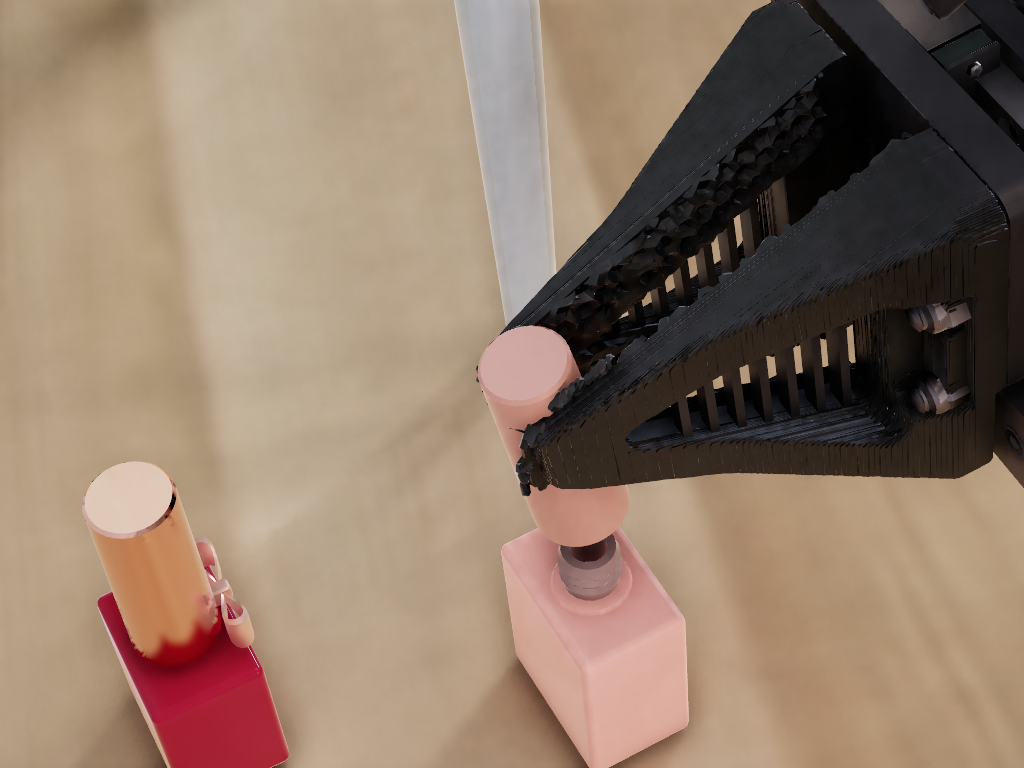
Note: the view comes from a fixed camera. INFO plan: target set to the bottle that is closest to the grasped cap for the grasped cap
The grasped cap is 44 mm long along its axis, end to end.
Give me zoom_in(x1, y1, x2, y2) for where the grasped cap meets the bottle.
zoom_in(460, 350, 750, 640)
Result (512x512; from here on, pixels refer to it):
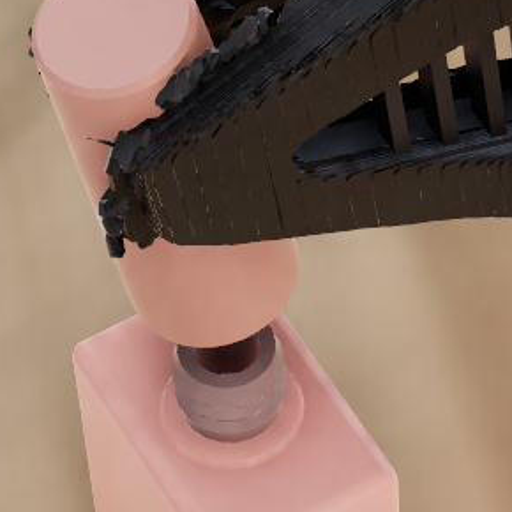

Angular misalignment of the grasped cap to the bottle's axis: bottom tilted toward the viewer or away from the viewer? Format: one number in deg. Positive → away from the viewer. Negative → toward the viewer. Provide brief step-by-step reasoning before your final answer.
Bottom at (213, 271)
30 mm back along its center line: (146, 107)
If it were straight, that would be at (195, 82)
The difference has a component of 17.1 px toward the viewer
At about 8.47 px/mm, that's 17.1 / 8.47 = 2.0 mm
Its rear end leans asin(2.0 / 30) = 4° that way, so its bottom points away from the viewer
Answer: +4

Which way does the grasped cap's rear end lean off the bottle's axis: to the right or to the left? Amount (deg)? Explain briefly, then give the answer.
Bottom at (213, 271)
30 mm back along its center line: (146, 107)
If it were straight, that would be at (195, 82)
The difference has a component of 51.0 px to the left
At about 10.8 px/mm, that's 51.0 / 10.8 = 4.7 mm
Its rear end leans asin(4.7 / 30) = 9° that way, so its bottom points to the right
Answer: Left, 9 degrees

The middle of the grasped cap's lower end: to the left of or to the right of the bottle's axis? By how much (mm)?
Left, 0.6 mm

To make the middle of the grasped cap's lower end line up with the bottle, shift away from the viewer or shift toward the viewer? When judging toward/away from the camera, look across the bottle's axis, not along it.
Toward
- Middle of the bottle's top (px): (226, 346)
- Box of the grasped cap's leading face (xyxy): [128, 196, 298, 347]
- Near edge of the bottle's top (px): (230, 389)
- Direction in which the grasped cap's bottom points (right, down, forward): [0.23, 0.55, 0.80]
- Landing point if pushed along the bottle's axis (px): (218, 331)
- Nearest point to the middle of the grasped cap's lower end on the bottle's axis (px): (220, 286)
